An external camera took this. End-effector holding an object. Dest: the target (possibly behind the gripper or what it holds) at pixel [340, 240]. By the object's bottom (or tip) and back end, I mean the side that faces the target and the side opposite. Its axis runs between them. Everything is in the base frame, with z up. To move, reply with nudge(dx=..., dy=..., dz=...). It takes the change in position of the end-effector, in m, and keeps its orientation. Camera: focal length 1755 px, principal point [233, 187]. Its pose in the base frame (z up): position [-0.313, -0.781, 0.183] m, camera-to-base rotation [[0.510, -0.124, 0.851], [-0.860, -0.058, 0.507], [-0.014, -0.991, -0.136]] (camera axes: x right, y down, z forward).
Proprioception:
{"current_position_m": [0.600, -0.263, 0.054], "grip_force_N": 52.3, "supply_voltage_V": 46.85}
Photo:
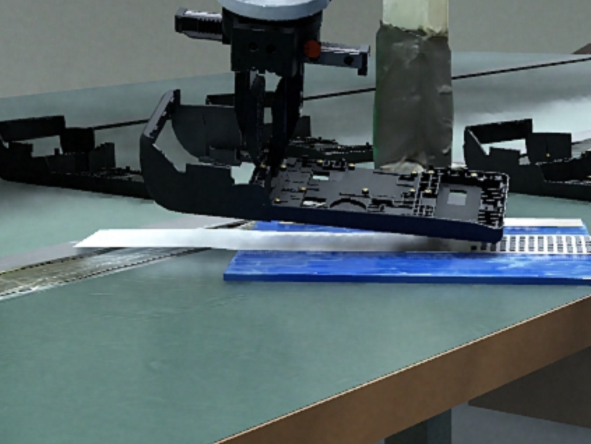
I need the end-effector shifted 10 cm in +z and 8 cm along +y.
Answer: nudge(dx=0.000, dy=0.080, dz=0.100)
